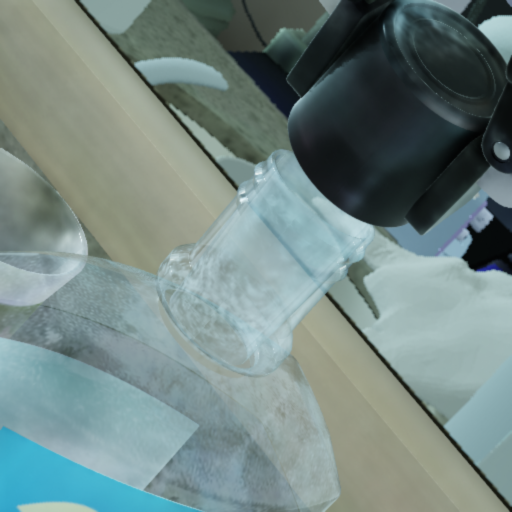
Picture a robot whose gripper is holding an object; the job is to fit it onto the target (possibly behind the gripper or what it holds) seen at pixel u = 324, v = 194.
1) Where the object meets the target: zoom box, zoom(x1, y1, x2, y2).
zoom(202, 10, 512, 320)
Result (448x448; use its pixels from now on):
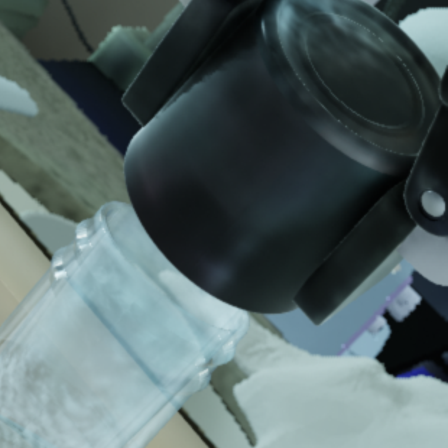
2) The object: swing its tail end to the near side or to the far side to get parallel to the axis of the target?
Far side
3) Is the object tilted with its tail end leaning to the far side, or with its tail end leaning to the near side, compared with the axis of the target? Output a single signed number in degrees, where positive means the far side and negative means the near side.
-19
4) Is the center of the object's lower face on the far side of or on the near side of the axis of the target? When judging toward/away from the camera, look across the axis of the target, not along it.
Far side
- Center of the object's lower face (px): [220, 218]
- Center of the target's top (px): [177, 266]
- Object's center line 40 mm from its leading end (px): [356, 76]
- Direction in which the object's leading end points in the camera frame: [-0.52, 0.55, 0.65]
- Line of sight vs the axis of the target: 72°
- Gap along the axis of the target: 11.2 mm
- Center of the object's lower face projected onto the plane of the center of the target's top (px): [182, 263]
